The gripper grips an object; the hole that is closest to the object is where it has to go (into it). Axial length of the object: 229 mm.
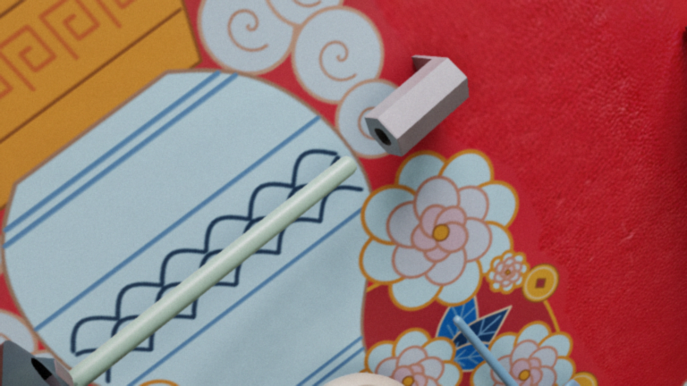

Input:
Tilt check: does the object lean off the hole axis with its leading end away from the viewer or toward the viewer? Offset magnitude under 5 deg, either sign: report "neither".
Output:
Away
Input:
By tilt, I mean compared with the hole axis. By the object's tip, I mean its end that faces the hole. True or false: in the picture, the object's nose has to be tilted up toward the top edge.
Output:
True
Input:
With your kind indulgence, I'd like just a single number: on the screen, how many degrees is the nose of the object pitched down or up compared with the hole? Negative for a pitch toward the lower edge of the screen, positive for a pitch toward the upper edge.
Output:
-3°
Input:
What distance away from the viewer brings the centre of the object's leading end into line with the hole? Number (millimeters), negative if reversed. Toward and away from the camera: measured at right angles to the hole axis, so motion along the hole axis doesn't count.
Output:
0
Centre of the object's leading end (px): (353, 161)
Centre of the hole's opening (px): (382, 136)
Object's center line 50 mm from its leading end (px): (226, 261)
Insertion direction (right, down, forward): [0.73, -0.65, 0.21]
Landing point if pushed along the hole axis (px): (381, 136)
